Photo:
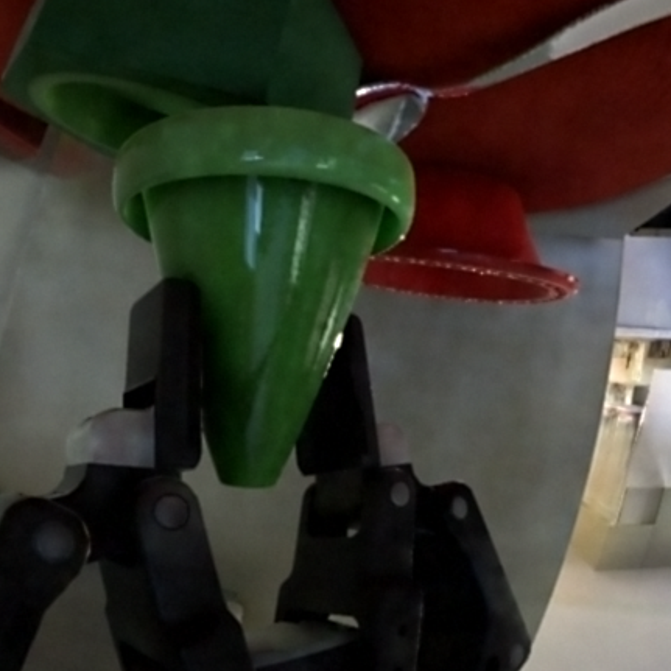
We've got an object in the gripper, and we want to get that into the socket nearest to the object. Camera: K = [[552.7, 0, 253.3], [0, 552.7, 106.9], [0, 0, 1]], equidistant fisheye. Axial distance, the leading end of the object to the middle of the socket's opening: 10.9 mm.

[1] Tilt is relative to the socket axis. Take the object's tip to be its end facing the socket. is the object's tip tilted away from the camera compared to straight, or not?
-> yes
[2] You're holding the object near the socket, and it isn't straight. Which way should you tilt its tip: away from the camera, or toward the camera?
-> toward
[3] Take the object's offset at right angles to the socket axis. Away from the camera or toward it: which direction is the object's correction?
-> Away from the camera.
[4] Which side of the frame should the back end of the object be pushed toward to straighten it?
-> Left
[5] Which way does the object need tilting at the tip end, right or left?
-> Right
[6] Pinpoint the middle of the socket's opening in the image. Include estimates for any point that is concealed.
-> (158, 137)
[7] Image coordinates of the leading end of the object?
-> (264, 180)
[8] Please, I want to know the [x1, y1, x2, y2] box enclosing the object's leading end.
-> [118, 102, 412, 227]
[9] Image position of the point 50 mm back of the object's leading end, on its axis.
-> (253, 395)
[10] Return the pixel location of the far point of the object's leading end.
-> (242, 226)
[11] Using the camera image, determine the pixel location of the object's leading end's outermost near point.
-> (299, 104)
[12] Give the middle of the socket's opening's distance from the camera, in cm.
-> 16.3 cm
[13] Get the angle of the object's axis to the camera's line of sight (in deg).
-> 66°
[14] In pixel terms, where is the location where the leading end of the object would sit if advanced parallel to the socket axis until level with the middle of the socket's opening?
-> (274, 137)
